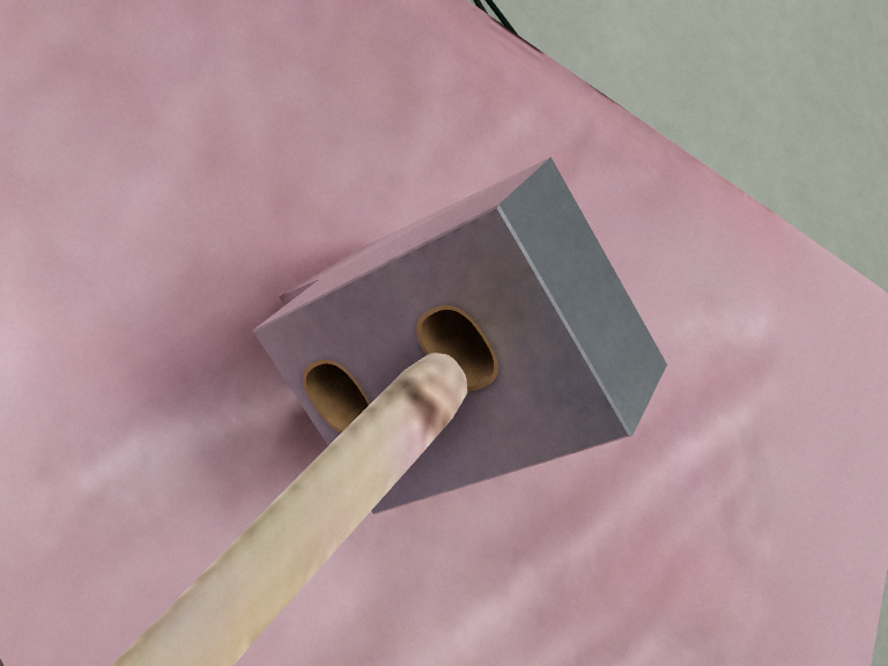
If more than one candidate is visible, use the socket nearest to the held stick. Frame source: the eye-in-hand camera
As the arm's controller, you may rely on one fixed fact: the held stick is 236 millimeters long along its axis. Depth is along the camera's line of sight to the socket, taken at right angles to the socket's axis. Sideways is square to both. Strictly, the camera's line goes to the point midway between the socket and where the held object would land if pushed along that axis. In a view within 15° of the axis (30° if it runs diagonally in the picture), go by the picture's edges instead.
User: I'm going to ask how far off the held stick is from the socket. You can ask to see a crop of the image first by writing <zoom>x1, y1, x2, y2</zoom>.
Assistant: <zoom>300, 240, 580, 520</zoom>
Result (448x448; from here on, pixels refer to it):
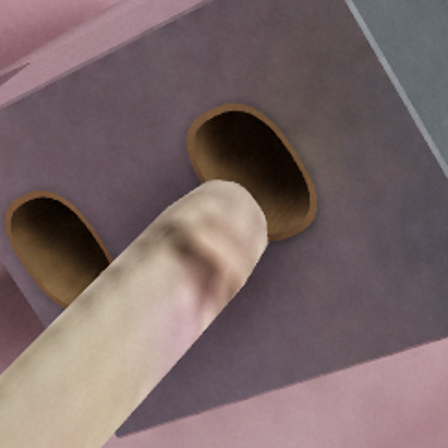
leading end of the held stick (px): (243, 206)
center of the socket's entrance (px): (251, 173)
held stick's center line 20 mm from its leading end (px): (158, 296)
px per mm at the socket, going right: 7.2
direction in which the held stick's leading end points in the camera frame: [0.56, -0.57, 0.61]
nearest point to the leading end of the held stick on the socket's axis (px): (244, 181)
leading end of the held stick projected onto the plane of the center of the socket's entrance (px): (250, 198)
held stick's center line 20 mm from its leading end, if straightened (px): (179, 279)
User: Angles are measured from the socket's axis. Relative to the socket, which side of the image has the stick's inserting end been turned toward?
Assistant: Right
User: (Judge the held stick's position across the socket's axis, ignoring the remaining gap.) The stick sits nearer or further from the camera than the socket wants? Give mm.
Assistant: Further, 3 mm.
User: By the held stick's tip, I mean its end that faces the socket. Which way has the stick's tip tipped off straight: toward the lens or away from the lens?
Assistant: Toward the lens, by 15°.
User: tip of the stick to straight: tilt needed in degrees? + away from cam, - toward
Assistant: +15°
